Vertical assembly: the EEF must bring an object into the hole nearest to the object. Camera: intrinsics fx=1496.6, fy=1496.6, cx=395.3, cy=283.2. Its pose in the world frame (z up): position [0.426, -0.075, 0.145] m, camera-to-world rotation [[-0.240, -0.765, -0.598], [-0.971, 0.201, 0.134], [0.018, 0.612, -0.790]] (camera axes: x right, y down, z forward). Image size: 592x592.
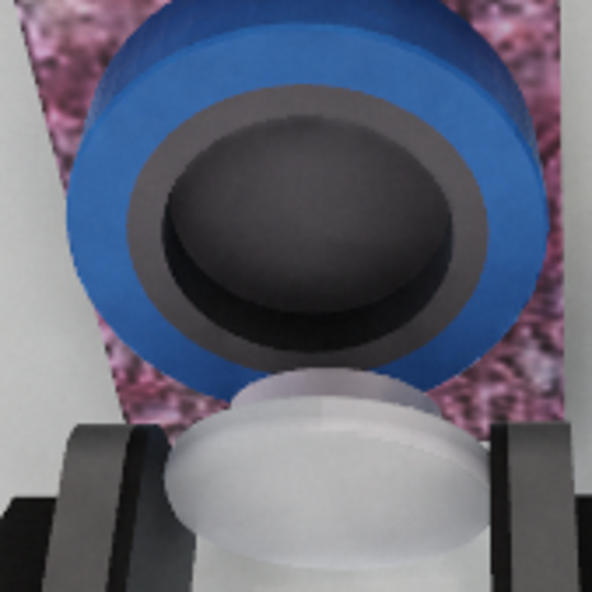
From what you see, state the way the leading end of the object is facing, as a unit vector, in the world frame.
[0.32, -0.12, -0.94]
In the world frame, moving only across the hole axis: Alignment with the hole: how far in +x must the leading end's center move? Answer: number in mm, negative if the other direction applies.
0.6
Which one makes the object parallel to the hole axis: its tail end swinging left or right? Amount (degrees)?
Right, 1 degree
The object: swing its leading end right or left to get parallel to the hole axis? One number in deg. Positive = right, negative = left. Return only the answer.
-1
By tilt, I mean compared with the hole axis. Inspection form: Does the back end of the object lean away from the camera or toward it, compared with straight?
The back end leans 20° away from the camera.
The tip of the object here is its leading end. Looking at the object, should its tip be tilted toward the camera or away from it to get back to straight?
away
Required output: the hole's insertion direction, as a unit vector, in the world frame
[0.00, 0.00, -1.00]
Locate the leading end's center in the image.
(335, 420)
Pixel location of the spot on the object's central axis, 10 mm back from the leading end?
(330, 524)
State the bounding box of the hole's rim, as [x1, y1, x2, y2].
[162, 116, 453, 352]
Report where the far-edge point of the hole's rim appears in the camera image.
(305, 352)
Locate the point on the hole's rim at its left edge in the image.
(161, 236)
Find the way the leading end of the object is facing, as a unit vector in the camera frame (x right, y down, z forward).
[0.02, -0.84, 0.54]
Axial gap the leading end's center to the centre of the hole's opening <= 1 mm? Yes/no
No
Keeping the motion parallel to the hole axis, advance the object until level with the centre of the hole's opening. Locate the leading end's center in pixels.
(339, 239)
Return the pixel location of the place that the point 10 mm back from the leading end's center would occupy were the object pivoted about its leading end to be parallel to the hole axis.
(333, 502)
